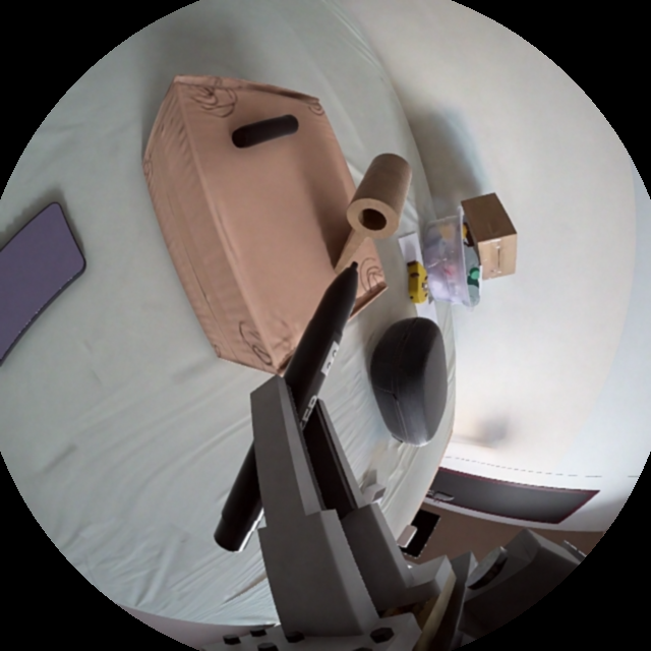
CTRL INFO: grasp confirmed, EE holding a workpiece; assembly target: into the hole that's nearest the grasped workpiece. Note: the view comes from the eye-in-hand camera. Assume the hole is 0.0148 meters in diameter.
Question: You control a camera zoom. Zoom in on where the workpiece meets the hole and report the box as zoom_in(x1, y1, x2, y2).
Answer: zoom_in(280, 170, 490, 380)
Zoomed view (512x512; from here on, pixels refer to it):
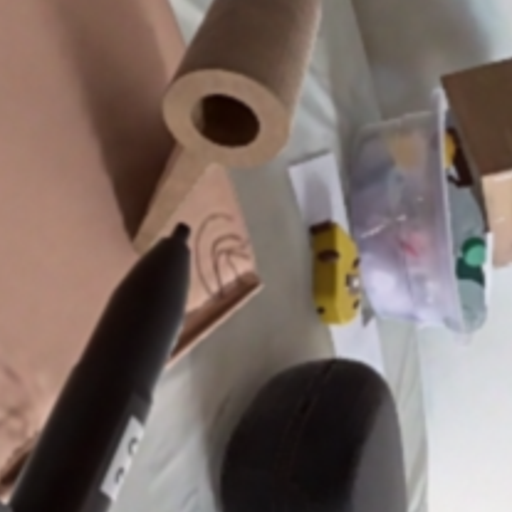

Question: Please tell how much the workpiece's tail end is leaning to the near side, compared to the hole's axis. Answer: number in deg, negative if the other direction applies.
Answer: 2.7

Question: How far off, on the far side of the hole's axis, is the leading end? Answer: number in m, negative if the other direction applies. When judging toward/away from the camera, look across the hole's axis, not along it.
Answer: 0.0079

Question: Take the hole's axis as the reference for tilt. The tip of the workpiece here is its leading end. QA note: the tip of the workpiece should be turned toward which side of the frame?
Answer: Left

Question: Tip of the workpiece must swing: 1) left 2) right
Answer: 1

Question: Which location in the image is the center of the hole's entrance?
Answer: [224, 121]

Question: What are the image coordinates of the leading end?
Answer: [185, 223]

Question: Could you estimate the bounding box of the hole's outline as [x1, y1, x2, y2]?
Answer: [190, 93, 259, 147]

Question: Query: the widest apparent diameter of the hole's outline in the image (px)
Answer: 72

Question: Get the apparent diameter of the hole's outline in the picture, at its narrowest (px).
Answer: 50

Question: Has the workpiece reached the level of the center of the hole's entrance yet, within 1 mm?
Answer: no

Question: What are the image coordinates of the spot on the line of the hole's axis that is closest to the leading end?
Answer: [194, 200]

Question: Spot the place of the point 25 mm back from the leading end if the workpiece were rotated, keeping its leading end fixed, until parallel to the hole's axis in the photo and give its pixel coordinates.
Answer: [143, 330]

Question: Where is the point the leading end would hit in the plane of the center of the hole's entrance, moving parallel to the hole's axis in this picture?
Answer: [215, 145]
